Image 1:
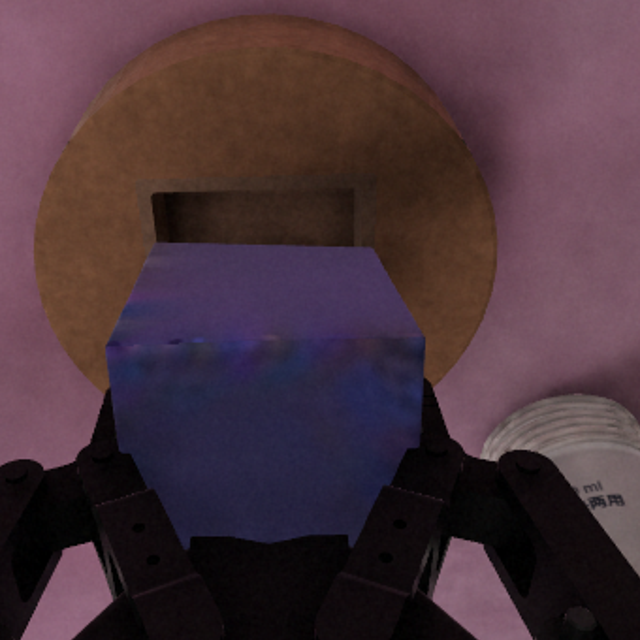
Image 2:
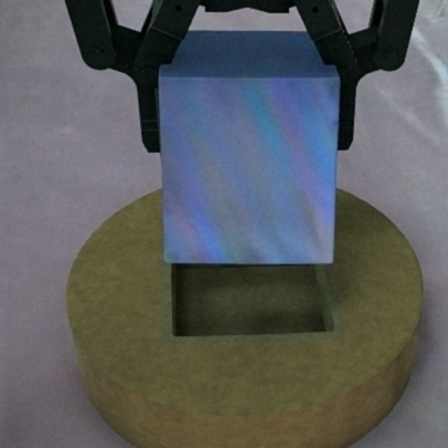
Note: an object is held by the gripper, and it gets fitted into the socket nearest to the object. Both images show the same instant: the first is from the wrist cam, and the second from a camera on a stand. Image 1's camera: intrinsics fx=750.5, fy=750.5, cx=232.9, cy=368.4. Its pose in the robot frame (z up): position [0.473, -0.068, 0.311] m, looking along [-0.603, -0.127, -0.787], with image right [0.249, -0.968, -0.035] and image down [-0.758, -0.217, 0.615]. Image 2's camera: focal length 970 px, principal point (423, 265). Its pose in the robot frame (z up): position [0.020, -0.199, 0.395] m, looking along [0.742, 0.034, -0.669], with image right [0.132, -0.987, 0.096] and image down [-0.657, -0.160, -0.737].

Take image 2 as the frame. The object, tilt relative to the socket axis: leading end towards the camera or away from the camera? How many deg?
14° towards
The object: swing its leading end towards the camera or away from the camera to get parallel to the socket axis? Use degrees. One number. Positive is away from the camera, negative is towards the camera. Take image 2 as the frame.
14
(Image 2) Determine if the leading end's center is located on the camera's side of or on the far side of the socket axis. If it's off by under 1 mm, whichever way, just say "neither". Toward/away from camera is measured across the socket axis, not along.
camera's side
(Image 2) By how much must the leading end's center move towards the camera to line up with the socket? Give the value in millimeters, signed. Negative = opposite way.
-4.0
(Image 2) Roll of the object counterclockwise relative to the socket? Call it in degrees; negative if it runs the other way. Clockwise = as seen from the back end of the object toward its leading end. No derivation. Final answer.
-3
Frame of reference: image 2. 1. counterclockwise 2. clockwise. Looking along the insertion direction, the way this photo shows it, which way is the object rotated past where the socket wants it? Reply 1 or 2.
2
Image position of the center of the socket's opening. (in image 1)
(262, 287)
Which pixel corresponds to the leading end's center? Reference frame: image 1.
(263, 353)
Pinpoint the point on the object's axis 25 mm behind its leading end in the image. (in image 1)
(264, 386)
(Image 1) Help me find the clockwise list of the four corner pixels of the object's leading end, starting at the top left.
(153, 241), (382, 245), (363, 454), (159, 448)
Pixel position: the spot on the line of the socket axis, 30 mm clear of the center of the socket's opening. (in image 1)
(262, 336)
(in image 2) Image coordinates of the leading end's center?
(249, 226)
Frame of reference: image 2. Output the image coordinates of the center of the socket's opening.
(249, 277)
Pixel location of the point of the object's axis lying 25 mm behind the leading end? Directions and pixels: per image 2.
(248, 173)
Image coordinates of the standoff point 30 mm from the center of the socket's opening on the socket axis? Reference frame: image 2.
(248, 227)
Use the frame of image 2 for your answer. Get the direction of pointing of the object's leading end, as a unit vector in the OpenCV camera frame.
[-0.06, 0.88, 0.47]
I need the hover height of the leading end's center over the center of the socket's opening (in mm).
33.8
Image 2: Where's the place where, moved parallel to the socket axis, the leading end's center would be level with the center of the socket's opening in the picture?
(251, 283)
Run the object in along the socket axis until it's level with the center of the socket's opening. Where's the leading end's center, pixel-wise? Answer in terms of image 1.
(264, 296)
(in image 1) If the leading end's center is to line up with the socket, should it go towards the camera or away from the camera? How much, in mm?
4.0 mm towards
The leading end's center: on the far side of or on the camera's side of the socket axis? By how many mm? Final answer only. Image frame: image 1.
4.0 mm to the far side
